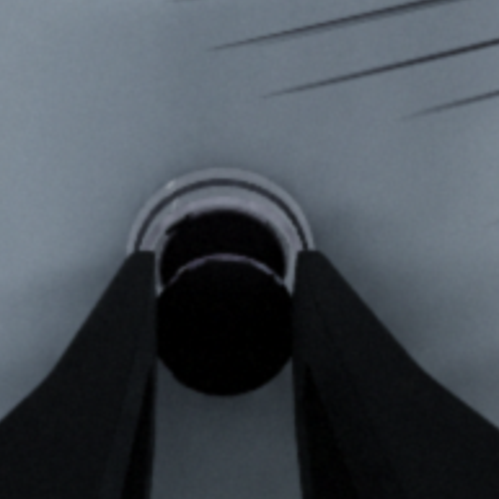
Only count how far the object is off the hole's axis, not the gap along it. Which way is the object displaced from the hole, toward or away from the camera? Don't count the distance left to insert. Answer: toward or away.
away

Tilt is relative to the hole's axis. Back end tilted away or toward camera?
toward

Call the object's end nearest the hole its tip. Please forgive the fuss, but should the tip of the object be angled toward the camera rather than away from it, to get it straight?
Yes

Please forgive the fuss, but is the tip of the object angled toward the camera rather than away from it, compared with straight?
No
